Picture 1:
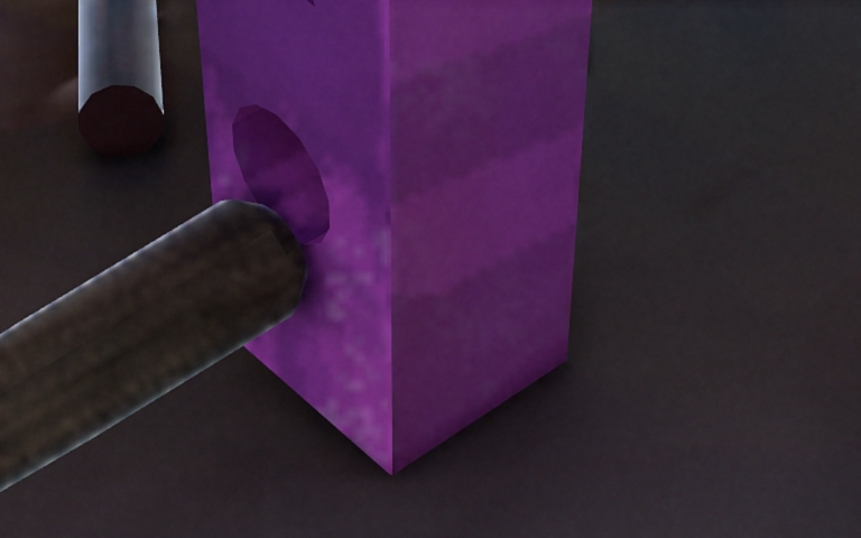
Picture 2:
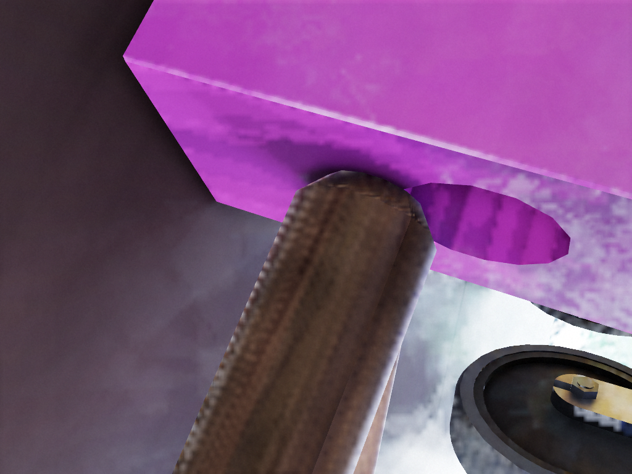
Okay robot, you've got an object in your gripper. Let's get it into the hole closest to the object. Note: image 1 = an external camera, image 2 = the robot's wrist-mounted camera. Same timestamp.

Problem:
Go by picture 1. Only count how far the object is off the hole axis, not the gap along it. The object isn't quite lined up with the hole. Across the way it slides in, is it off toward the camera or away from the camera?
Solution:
away
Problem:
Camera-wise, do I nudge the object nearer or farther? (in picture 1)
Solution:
nearer
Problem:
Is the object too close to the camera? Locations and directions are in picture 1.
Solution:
No.
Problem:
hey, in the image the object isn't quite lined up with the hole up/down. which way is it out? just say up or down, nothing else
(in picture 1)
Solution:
down
